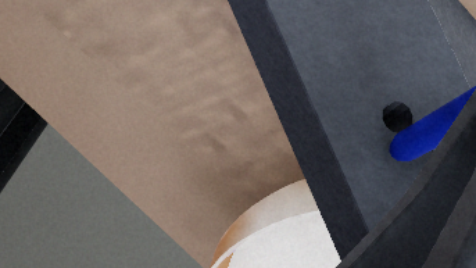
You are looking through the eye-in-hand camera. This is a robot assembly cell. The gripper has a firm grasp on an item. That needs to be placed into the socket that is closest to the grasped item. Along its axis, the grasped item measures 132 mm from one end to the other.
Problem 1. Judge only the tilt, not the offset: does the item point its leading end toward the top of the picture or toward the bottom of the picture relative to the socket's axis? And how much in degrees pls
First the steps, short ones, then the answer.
Leading end at [399, 150]
20 mm back along its center line: [437, 128]
If it were straight, that would be at [432, 130]
The difference has a component of 2.0 px toward the top of the picture
At about 4.07 px/mm, that's 2.0 / 4.07 = 0.5 mm
Its tail end leans asin(0.5 / 20) = 1° that way, so its leading end points toward the bottom of the picture
Answer: down, 1°
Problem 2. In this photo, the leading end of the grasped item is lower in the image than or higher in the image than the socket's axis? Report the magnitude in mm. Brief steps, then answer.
Leading end at [399, 150], socket at [397, 117]
Gap along the axis ≈ 1.0 mm
Pushed straight in, it lands at [397, 150]
Its miss has a component of 33.9 px toward the bottom of the picture
Scale that way ≈ 3.67 px/mm
Offset = 33.9 / 3.67 = 9.2 mm
Answer: lower, 9.2 mm
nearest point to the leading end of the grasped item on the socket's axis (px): [399, 116]
